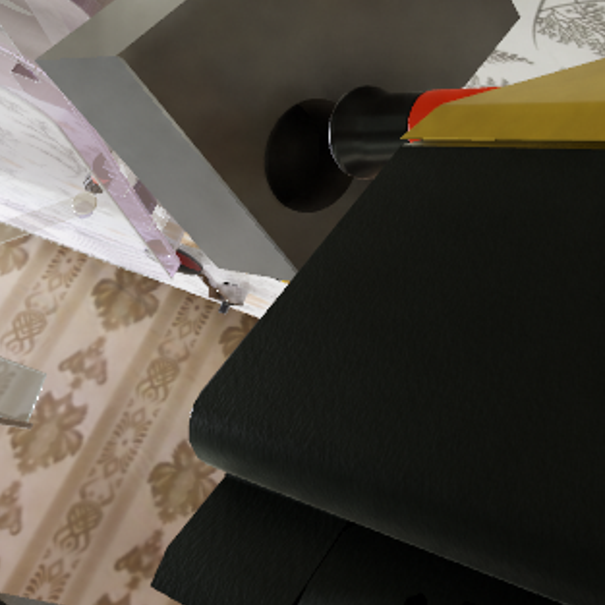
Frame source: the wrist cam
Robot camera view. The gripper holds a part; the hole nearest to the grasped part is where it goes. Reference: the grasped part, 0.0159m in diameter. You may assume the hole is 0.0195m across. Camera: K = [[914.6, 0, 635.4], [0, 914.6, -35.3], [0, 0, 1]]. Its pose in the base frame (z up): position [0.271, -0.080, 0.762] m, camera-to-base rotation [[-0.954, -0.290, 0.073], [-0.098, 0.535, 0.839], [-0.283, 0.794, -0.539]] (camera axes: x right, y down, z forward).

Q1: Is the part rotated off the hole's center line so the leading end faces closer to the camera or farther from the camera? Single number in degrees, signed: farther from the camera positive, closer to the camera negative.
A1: -3
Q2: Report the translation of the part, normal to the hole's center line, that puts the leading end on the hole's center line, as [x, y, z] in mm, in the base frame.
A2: [0.3, -0.4, 4.8]
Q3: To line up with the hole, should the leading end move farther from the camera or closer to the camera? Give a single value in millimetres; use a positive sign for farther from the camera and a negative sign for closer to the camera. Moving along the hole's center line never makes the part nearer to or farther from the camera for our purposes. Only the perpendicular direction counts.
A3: -2.6
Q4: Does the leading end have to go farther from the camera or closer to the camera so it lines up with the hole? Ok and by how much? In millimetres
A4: closer, 2.6 mm
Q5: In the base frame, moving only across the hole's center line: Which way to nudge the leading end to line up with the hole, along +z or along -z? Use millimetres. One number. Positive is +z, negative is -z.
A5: 4.8
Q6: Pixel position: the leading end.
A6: [360, 132]
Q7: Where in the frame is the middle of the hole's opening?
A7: [314, 154]
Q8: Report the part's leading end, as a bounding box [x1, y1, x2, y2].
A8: [323, 86, 394, 179]
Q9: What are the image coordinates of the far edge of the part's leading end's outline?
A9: [394, 134]
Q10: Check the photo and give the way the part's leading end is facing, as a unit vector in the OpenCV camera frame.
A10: [-0.85, 0.14, 0.50]
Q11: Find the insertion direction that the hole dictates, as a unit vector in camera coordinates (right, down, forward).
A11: [-0.83, 0.08, 0.56]
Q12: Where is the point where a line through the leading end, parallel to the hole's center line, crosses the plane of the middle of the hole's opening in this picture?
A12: [329, 131]
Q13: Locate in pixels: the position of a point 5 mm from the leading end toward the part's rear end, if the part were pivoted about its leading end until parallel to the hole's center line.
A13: [380, 133]
